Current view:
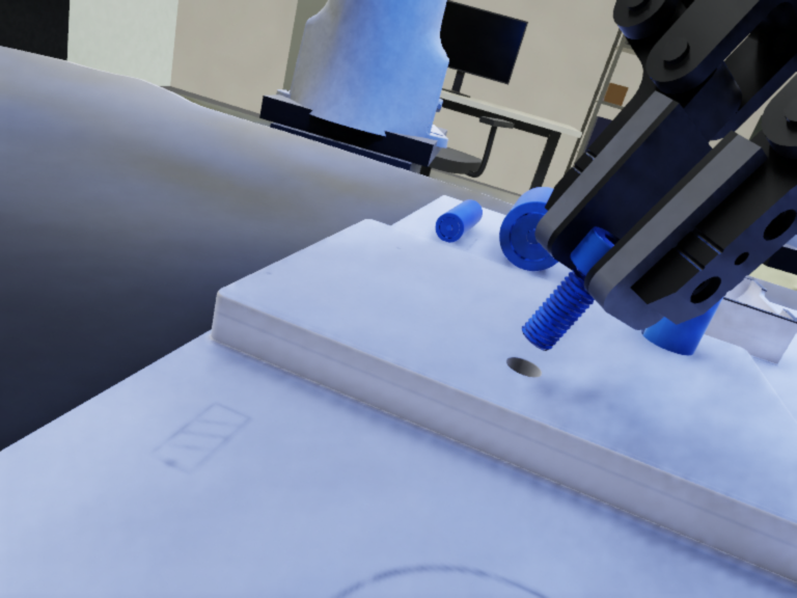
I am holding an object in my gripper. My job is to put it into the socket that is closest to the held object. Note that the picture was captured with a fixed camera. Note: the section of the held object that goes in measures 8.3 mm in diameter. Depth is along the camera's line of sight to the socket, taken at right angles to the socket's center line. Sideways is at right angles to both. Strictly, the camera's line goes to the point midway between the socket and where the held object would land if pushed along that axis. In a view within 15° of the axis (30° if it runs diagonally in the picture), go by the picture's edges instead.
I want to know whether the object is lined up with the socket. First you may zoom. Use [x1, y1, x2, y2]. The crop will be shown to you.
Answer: [460, 190, 680, 410]
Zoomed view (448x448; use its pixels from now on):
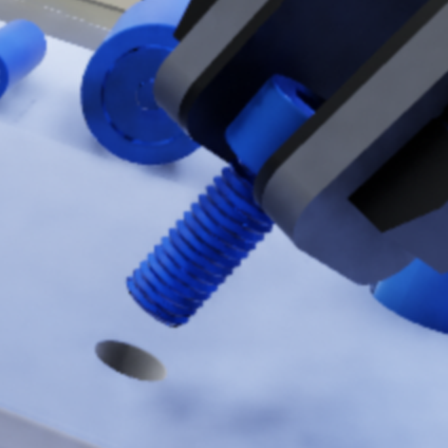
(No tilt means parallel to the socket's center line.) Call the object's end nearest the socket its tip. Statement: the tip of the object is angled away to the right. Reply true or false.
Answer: false
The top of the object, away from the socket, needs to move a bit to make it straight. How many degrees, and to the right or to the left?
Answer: 18° to the left
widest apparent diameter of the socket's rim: 74 px
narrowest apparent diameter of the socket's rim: 30 px
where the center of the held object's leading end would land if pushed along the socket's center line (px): (123, 380)
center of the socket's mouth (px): (130, 359)
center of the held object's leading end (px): (153, 303)
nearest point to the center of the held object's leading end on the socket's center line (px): (160, 285)
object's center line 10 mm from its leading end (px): (210, 240)
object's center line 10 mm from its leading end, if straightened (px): (184, 225)
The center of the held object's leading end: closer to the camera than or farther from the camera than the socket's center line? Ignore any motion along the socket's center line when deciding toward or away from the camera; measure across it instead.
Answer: closer
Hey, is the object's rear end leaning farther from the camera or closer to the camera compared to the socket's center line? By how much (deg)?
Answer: 2 degrees closer
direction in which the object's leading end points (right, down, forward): [-0.51, 0.73, 0.46]
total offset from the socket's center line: 6 mm
